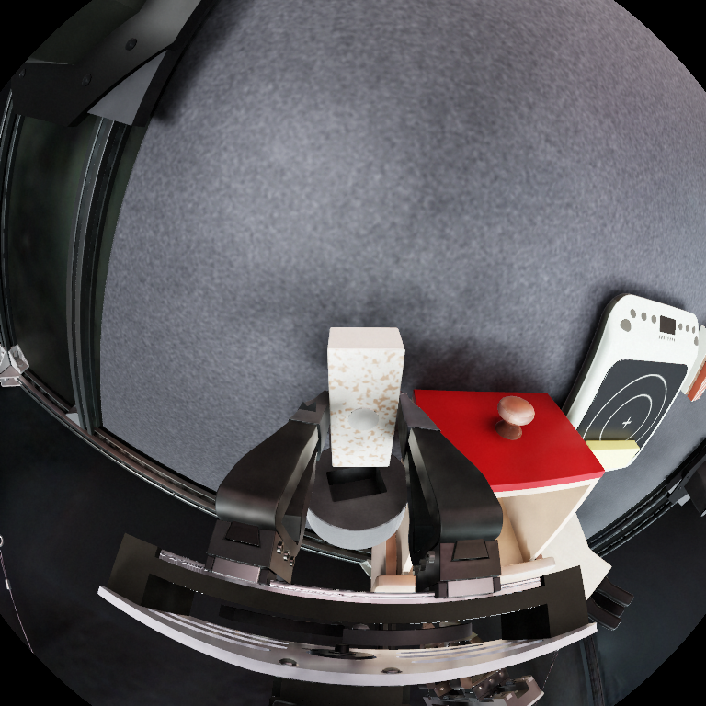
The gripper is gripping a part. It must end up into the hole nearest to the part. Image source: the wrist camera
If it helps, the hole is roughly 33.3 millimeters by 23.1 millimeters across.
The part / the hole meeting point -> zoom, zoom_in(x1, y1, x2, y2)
zoom_in(210, 280, 500, 570)
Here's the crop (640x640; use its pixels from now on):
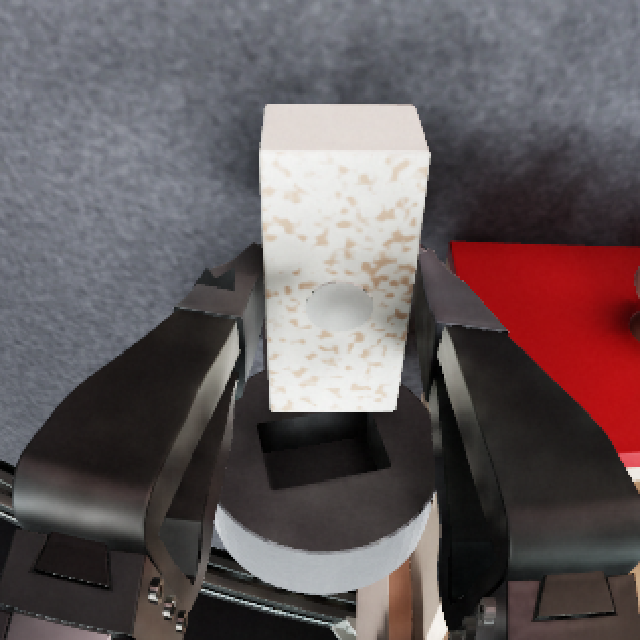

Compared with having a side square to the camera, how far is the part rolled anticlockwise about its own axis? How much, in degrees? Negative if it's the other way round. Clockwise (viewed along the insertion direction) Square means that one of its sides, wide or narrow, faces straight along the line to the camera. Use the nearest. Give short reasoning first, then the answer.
Across its leading end, its midline runs from [272, 382] to [391, 381]
Square to the camera, that would run from [272, 379] to [392, 384]
So it's rolled about 4° anticlockwise
Answer: 4

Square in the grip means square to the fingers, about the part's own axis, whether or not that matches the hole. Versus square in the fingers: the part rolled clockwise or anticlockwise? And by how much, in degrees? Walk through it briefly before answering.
Across its leading end, its midline runs from [272, 382] to [391, 381]
Square in the fingers, that would run from [272, 378] to [392, 385]
So it's rolled about 5° anticlockwise
Answer: 5° anticlockwise

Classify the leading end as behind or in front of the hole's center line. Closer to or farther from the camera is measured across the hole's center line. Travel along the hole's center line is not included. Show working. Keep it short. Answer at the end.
Leading end at [332, 382], hole at [322, 445]
Gap along the axis ≈ 24.8 mm
Pushed straight in, it lands at [329, 438]
Its miss has a component of 8.1 px away from the viewer
Scale that way ≈ 2.88 px/mm
Offset = 8.1 / 2.88 = 2.8 mm
Answer: behind

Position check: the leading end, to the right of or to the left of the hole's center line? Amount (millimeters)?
1.7 mm right

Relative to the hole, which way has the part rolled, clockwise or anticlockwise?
clockwise

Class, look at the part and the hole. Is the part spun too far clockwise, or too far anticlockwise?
clockwise
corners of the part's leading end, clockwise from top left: [273, 353], [388, 353], [395, 412], [270, 413]
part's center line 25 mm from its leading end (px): [335, 312]
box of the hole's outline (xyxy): [256, 404, 392, 490]
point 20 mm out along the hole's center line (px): [324, 402]
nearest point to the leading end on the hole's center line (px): [325, 390]
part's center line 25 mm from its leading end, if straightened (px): [335, 313]
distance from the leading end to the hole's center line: 3.3 mm
